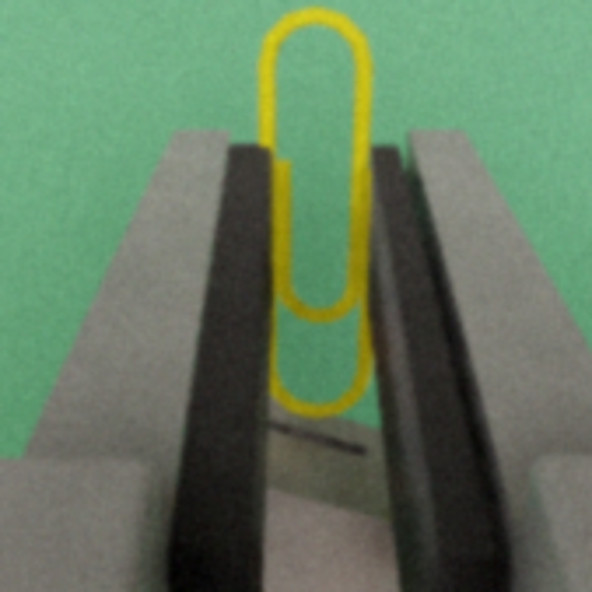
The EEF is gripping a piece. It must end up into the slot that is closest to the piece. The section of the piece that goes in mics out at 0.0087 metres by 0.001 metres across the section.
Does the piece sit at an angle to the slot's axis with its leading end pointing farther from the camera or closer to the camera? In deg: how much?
farther, 8°
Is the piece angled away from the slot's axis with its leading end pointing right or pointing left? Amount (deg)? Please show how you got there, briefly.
Leading end at [315, 418]
30 mm back along its center line: [322, 46]
If it were straight, that would be at [428, 52]
The difference has a component of 100.2 px left
At about 14.43 px/mm, that's 100.2 / 14.43 = 6.9 mm
Its tail end leans asin(6.9 / 30) = 13° that way, so its leading end points right
So: right, 13°
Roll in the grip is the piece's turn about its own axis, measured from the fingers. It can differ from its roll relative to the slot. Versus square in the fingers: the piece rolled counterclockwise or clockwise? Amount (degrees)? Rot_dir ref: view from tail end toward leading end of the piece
clockwise, 3°
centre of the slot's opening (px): [314, 437]
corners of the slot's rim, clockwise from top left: [259, 416], [371, 448], [370, 458], [256, 426]
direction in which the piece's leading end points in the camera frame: [-0.01, 0.89, 0.46]
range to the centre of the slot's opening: 9.0 cm
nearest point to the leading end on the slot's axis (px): [319, 422]
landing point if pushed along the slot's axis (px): [311, 433]
